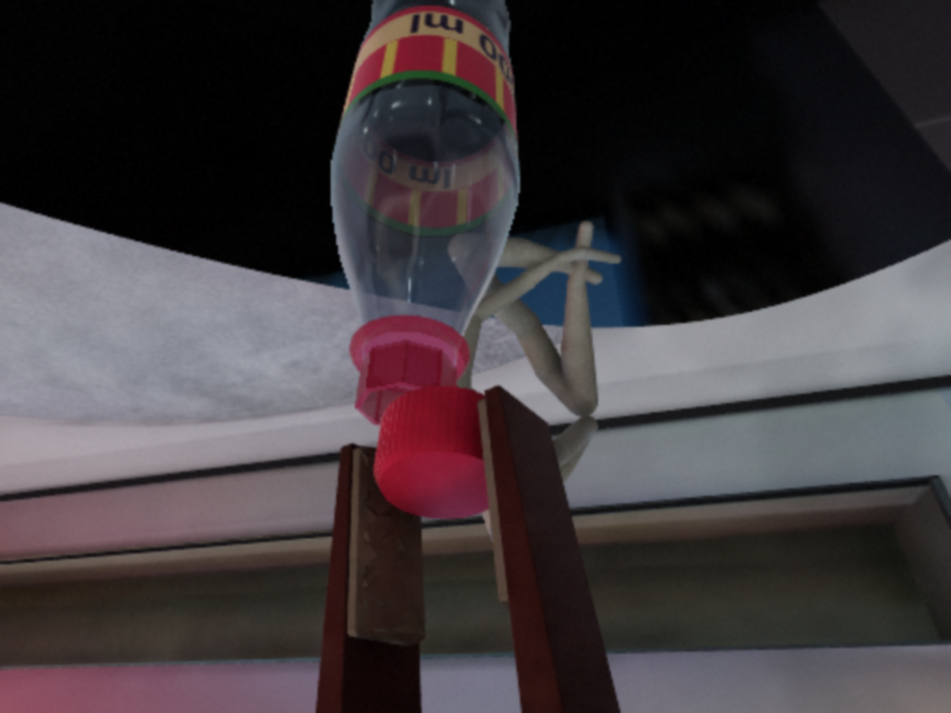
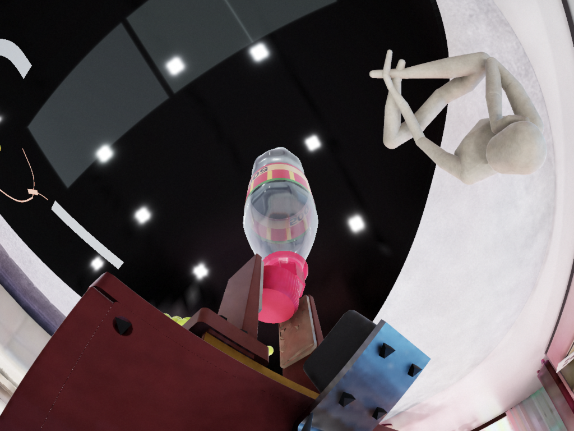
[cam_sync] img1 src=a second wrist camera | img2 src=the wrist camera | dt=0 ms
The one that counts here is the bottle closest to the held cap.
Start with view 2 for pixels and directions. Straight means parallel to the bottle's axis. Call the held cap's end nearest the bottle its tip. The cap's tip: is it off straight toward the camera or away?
Toward, by 1.7°.

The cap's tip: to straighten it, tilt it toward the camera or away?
Away, by 1.7°.

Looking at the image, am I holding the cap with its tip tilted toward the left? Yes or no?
No

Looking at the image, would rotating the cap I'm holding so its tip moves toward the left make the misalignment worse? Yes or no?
No

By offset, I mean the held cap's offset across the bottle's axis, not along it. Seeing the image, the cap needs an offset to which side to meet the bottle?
The right

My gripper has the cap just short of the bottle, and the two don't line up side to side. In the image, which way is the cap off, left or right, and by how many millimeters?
Left, 6.6 mm

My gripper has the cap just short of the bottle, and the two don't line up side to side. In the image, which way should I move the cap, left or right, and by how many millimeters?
Right, 6.6 mm

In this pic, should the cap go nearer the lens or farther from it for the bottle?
Farther

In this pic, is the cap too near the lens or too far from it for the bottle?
Too near

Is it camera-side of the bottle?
Yes.
